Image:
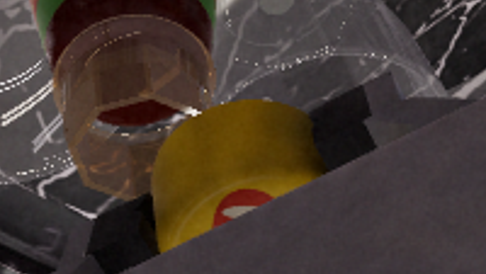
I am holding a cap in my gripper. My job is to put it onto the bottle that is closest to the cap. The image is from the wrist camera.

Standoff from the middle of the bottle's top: 10.9 mm

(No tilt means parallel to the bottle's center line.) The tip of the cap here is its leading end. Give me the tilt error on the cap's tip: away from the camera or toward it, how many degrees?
Away from the camera, 5°

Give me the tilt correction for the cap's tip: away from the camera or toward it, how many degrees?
Toward the camera, 5°
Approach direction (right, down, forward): [-0.13, -0.64, 0.76]
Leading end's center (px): (244, 174)
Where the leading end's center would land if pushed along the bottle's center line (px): (235, 131)

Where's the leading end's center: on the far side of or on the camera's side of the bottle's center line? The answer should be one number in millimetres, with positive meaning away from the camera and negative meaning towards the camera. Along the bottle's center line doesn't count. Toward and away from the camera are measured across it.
-0.6

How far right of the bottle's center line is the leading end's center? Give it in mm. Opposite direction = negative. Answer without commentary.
16.5

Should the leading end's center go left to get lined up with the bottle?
Yes
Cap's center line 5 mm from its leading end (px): (248, 193)
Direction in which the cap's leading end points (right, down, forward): [-0.11, -0.58, 0.81]

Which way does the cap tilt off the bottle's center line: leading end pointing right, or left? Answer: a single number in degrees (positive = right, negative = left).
0
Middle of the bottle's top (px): (142, 149)
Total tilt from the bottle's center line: 5°
